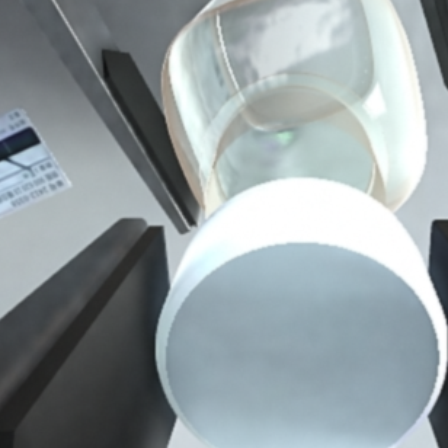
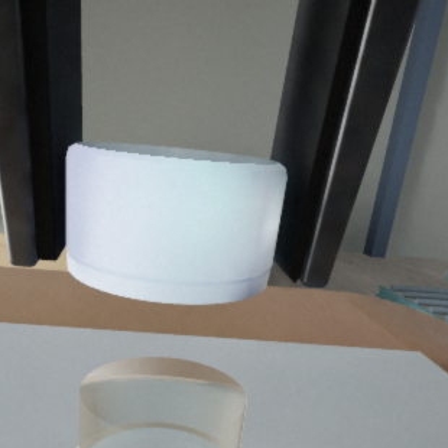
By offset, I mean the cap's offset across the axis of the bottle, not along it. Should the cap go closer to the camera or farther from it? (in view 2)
Closer
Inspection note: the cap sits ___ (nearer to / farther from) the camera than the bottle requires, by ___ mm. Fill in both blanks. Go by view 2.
Farther from, 4.7 mm
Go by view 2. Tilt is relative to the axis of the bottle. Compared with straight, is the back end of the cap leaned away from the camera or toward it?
Toward the camera
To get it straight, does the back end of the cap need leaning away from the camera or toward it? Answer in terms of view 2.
Away from the camera
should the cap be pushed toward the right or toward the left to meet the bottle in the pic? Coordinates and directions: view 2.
toward the right
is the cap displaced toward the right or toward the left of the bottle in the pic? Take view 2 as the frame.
toward the left
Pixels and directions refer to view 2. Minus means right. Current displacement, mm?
0.8 mm
